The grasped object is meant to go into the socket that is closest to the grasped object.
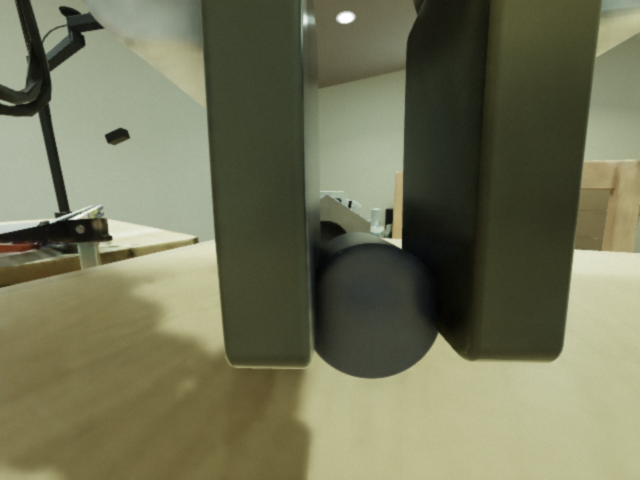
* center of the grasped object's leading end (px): x=356, y=279
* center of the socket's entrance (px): x=324, y=246
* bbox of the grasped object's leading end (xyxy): [308, 232, 404, 325]
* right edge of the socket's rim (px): x=350, y=246
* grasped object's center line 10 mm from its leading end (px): x=365, y=300
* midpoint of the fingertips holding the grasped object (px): x=368, y=312
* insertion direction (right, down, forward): [0.02, -0.19, 0.98]
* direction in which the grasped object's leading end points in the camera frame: [0.03, -0.10, 0.99]
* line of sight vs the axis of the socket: 12 degrees

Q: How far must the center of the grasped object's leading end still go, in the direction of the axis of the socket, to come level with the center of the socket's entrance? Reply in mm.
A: Unclear from nearly end-on: probably 37 to 48 mm. A look from the side would settle it.
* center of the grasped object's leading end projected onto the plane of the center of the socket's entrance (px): x=340, y=235
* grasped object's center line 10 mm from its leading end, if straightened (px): x=366, y=307

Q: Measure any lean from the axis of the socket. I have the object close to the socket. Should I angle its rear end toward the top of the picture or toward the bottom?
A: Bottom

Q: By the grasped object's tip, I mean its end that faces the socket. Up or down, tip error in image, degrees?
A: Down 5°

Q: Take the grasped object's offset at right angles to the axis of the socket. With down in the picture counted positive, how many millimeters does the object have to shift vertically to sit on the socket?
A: 3.5 mm

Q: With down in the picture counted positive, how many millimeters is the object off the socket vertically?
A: -3.5 mm

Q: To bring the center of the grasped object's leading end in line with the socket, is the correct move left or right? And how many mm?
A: left, 5.1 mm

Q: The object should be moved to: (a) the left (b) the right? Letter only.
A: a
